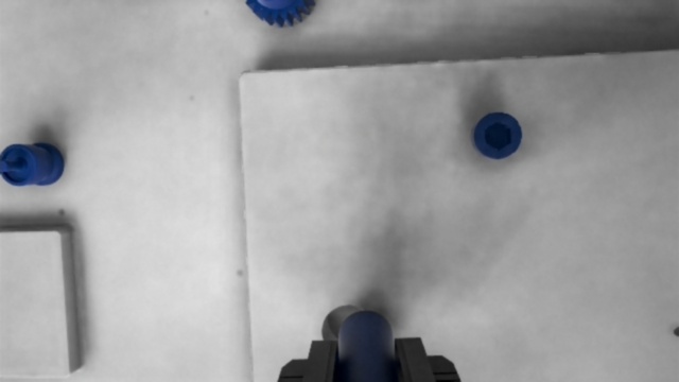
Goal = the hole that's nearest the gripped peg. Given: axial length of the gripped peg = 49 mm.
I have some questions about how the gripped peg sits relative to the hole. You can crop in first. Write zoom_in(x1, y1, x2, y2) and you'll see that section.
zoom_in(320, 242, 460, 382)
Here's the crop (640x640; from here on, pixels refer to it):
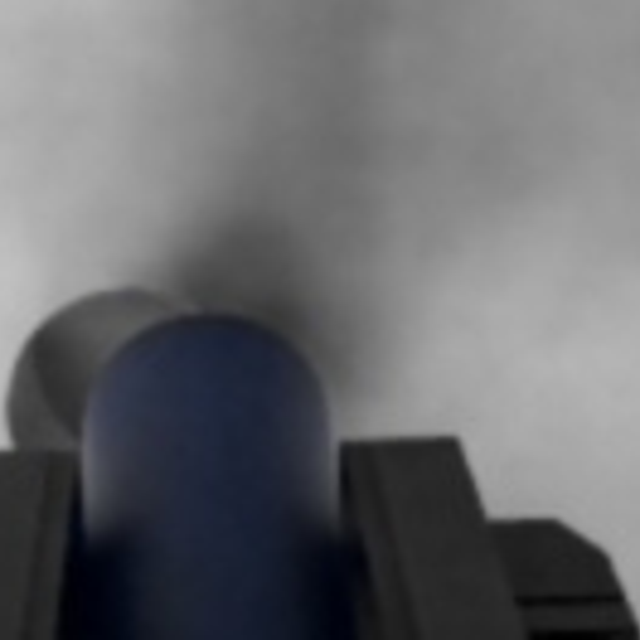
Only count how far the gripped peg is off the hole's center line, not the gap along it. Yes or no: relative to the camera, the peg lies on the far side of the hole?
No
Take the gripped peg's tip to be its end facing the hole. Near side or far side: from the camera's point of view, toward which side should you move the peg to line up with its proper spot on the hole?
Far side
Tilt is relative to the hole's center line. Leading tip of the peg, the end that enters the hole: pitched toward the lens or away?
Toward the lens
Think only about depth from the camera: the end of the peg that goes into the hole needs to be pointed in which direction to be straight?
Away from the camera
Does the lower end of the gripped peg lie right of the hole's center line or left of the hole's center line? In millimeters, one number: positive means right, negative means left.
5.1
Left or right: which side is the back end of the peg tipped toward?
Right
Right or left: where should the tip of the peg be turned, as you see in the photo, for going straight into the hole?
right
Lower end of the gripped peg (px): [207, 424]
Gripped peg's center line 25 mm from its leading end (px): [215, 621]
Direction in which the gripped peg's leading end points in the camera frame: [0.02, -0.21, 0.98]
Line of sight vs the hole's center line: 18°
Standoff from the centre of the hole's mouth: 3.3 mm
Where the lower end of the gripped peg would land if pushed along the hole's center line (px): [210, 409]
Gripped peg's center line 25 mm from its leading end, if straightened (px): [179, 563]
